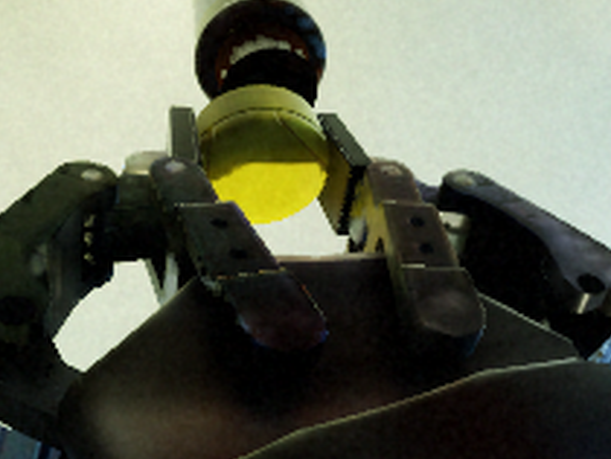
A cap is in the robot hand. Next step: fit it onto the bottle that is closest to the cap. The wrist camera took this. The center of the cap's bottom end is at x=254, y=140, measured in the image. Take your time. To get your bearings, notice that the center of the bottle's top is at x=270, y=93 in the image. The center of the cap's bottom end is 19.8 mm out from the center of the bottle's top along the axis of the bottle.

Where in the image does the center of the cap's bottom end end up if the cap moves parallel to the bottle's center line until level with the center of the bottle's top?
x=248, y=108
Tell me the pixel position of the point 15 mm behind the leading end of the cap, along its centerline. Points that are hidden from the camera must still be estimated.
x=260, y=174
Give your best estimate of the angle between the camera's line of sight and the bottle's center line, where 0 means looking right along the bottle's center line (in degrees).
28°
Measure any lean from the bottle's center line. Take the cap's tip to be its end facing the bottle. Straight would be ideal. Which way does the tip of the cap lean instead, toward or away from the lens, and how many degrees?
Toward the lens, 7°
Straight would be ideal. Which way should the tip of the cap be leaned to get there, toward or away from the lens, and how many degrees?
Away from the lens, 7°
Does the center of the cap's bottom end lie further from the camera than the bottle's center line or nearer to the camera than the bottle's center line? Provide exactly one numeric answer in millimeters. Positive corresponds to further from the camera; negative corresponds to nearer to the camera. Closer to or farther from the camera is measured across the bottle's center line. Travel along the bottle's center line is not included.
4
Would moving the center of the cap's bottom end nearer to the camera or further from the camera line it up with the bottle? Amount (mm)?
nearer, 4 mm
